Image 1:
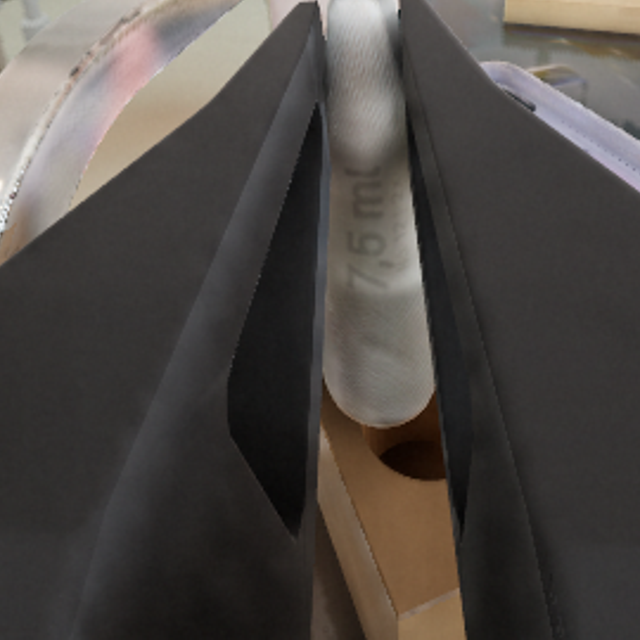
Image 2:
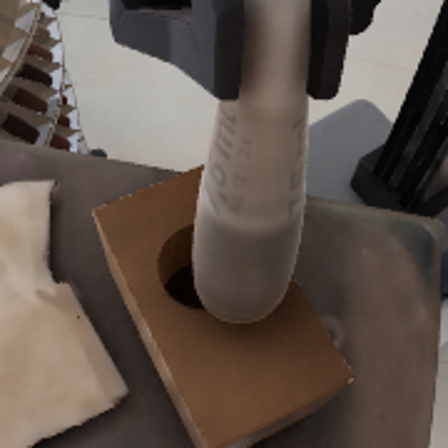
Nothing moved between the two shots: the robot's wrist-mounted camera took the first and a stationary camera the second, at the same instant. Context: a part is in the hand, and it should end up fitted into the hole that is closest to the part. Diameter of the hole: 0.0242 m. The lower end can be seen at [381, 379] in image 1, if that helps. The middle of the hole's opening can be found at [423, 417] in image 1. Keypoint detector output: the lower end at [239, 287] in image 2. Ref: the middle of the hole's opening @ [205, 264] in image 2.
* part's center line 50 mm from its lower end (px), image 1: [370, 202]
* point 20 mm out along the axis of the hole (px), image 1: [423, 345]
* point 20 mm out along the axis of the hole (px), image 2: [207, 228]
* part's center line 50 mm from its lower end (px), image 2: [259, 151]
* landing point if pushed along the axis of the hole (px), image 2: [238, 289]
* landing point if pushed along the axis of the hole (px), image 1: [381, 384]
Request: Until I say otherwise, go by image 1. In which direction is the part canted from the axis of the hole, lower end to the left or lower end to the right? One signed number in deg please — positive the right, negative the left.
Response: 0
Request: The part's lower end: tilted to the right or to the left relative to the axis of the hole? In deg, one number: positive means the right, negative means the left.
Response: 0
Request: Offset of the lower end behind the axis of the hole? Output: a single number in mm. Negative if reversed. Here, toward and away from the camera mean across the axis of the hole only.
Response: 7.0
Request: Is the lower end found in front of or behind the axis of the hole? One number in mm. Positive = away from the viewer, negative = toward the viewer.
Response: 7.0
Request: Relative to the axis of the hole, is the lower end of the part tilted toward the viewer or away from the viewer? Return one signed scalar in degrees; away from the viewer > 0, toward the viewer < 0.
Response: 7
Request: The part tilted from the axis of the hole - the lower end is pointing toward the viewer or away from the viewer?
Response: away
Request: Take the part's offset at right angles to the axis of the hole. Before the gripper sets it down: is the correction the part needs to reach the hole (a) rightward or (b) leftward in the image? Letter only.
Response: a
